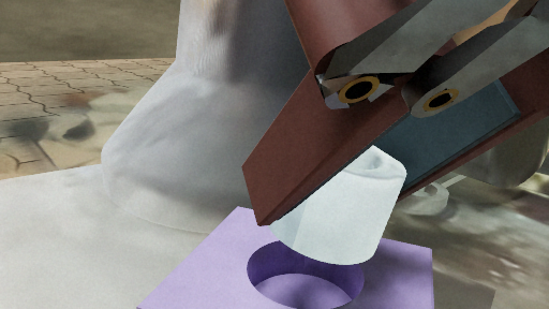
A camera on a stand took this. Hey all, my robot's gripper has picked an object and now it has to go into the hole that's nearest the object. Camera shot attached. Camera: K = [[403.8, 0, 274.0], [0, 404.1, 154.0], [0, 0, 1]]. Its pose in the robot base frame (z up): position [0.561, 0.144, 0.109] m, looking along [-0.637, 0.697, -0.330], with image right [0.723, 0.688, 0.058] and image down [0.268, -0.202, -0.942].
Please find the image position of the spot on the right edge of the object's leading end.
(375, 243)
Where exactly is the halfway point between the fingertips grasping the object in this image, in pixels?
(316, 189)
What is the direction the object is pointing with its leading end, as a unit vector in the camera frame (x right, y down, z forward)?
[-0.24, 0.90, 0.37]
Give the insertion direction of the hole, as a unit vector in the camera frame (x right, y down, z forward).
[-0.06, 0.94, 0.33]
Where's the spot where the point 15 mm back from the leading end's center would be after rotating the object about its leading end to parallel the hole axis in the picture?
(324, 185)
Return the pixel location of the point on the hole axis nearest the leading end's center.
(309, 224)
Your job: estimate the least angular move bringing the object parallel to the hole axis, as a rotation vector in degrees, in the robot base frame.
[5, -10, 0]
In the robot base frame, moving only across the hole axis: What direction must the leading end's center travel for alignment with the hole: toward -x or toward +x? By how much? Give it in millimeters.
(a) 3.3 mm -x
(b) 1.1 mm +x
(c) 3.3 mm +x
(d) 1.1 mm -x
a
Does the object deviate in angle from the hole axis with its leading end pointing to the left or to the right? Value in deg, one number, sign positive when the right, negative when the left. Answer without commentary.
-11.0
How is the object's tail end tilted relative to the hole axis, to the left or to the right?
Right
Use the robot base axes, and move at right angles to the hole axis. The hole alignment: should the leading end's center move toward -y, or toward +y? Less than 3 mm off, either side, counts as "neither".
neither
